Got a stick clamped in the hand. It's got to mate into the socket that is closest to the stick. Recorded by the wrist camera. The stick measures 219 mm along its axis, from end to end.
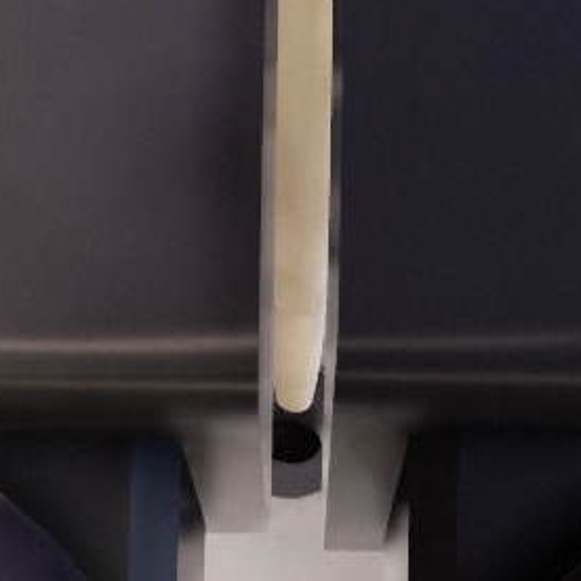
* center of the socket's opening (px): (290, 429)
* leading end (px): (294, 398)
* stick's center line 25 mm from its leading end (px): (295, 354)
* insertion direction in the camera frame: [-0.04, 0.38, 0.92]
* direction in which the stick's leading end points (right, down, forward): [-0.04, 0.37, 0.93]
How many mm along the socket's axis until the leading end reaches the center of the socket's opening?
Hard to tell when looking along the axis: about 0 to 13 mm. A side view would help.
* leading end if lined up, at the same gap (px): (290, 419)
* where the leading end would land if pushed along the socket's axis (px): (293, 408)
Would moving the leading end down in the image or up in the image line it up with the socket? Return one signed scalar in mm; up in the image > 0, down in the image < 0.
-2.4
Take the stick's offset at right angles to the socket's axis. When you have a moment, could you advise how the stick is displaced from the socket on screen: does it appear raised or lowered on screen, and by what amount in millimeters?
Raised, 2.4 mm
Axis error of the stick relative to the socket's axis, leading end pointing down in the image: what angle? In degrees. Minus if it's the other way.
-1
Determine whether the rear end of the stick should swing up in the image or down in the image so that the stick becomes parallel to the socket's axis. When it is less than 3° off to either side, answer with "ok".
ok
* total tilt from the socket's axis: 1°
